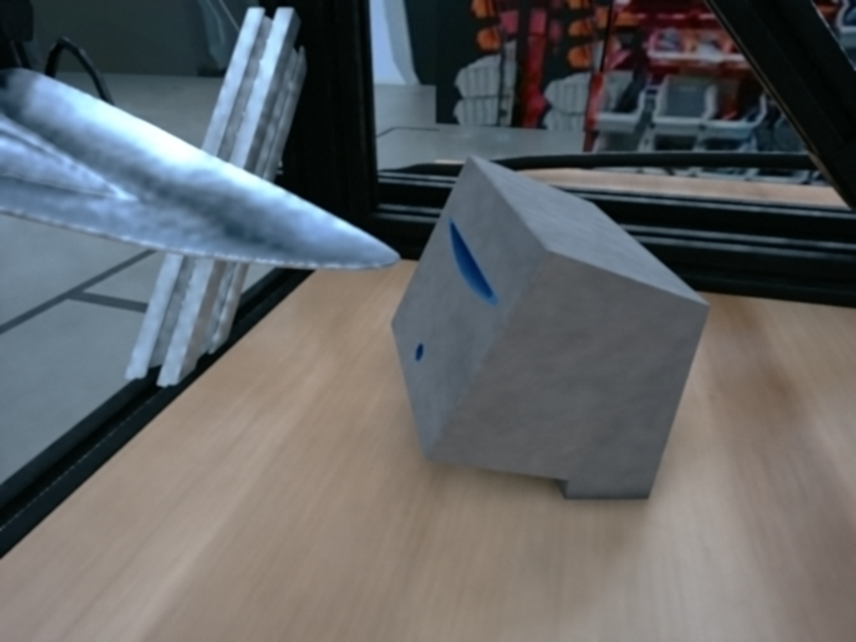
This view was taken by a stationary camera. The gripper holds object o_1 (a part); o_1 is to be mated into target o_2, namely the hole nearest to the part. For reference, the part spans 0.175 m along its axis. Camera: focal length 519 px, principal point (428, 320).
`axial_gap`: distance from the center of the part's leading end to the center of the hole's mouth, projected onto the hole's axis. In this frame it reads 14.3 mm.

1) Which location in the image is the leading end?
(399, 257)
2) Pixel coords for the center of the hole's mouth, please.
(465, 262)
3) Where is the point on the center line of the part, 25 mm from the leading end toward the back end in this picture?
(275, 226)
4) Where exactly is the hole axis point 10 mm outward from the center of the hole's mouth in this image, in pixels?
(423, 249)
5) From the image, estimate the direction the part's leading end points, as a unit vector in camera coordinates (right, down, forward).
[0.87, 0.17, 0.46]
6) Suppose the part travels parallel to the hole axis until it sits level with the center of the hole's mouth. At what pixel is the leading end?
(460, 276)
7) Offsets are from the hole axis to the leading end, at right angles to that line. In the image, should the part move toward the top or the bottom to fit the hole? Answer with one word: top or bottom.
top
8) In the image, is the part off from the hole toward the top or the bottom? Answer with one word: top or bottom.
bottom
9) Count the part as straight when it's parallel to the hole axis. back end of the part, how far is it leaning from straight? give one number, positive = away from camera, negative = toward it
-5°
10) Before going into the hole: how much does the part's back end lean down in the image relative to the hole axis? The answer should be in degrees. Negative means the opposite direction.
2
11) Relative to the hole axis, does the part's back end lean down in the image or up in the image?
Down
